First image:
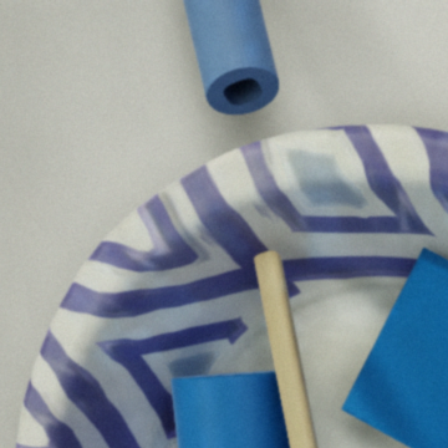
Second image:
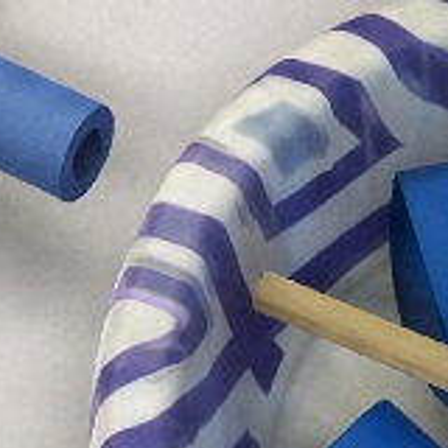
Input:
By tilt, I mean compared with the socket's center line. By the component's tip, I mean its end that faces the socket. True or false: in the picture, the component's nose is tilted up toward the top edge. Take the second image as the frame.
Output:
False
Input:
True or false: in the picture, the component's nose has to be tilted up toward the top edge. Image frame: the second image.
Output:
True
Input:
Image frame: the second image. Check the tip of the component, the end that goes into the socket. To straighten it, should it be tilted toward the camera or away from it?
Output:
Toward the camera
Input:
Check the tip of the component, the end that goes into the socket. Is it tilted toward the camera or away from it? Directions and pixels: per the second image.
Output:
Away from it
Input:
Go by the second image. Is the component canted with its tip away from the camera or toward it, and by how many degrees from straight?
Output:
Tip away from the camera, 6°
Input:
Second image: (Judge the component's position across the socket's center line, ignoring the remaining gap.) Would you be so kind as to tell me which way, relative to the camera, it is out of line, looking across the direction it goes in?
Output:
Away from the camera
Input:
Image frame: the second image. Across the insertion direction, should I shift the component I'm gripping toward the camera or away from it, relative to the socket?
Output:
I should shift it toward the camera.
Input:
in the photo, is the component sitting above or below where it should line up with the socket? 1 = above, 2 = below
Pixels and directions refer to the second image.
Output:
2
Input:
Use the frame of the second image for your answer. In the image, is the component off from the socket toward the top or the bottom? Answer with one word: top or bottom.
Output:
bottom
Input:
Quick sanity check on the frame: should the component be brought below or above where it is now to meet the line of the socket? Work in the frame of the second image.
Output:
Above
